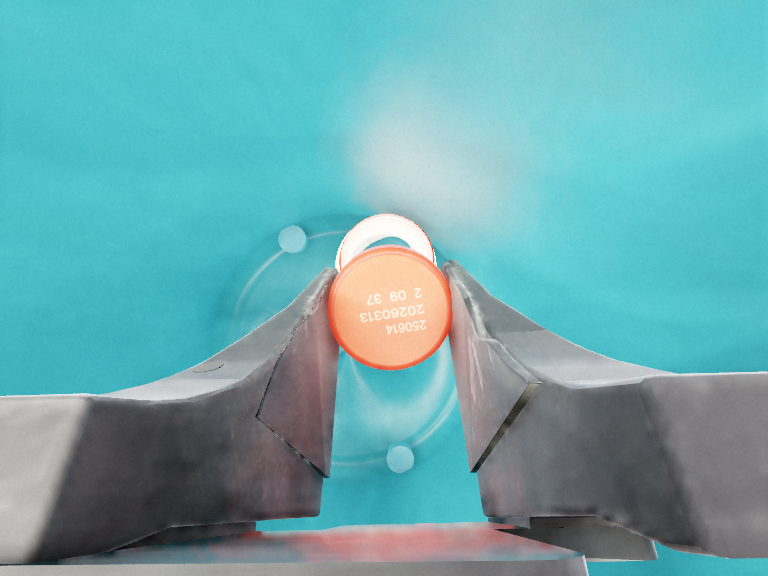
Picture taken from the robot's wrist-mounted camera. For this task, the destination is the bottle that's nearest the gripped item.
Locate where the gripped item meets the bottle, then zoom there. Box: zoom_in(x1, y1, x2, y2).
zoom_in(230, 110, 530, 410)
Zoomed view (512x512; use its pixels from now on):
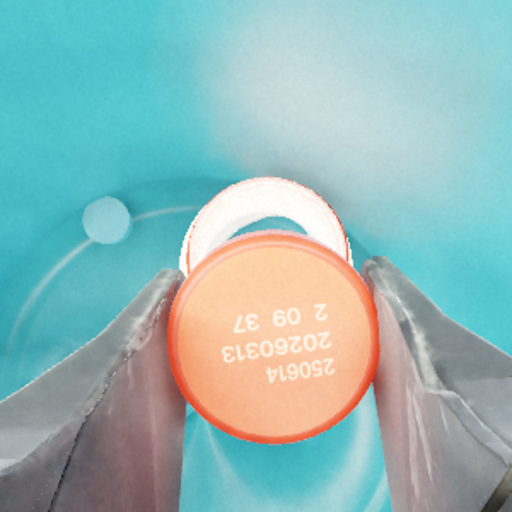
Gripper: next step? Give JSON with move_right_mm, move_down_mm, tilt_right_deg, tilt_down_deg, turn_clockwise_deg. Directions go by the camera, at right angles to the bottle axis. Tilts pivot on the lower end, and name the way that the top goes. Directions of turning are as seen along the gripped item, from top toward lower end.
{"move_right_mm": -0.9, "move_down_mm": -16.3, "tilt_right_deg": 0, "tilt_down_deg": -9, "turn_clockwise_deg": 0}
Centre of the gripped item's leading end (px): [273, 331]
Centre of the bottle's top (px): [267, 256]
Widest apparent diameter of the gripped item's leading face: 202 px
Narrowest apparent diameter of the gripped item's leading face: 196 px
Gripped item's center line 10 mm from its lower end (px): [274, 341]
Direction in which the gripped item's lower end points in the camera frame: [0.00, -0.16, 0.99]
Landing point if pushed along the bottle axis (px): [271, 326]
